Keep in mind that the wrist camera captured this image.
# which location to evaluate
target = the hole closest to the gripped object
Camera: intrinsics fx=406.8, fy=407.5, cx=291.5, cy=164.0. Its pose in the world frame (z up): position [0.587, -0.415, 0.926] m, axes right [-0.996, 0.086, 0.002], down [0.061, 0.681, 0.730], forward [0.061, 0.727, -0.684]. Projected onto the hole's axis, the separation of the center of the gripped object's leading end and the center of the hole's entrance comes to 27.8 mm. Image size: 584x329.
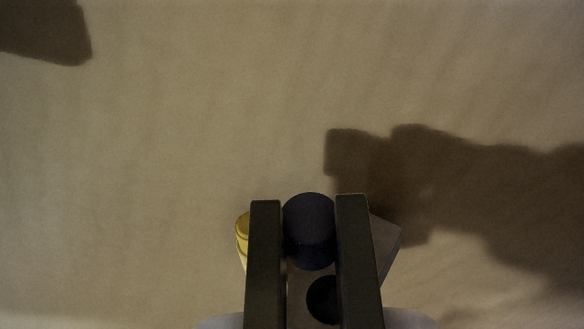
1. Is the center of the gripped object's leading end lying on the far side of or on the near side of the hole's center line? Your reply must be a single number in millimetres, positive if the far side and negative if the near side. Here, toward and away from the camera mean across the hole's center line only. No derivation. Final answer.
3
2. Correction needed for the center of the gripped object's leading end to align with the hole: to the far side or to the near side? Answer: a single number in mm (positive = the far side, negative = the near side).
-3
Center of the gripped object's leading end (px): (311, 244)
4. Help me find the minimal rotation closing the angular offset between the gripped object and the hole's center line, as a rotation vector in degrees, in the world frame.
[5, 0, 1]
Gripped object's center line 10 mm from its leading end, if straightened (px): (310, 223)
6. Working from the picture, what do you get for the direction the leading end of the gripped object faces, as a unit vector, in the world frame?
[0.01, 1.00, -0.09]
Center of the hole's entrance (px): (332, 298)
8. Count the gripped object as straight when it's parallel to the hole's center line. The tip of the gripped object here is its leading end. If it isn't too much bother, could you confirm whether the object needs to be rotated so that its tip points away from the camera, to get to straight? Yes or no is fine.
No
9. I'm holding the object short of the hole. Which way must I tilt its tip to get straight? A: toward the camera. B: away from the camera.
A
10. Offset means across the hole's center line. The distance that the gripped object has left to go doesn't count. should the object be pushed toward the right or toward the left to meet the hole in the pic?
toward the right
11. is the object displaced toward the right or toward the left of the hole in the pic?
toward the left
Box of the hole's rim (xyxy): [306, 274, 358, 324]
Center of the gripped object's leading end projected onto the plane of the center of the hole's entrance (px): (316, 290)
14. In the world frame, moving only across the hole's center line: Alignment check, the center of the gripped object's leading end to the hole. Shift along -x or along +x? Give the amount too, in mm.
-x, 5 mm
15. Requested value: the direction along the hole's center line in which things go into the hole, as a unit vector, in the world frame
[0.00, 1.00, 0.00]
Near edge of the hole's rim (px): (334, 325)
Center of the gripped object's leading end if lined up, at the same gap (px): (330, 252)
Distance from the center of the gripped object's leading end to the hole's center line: 6 mm
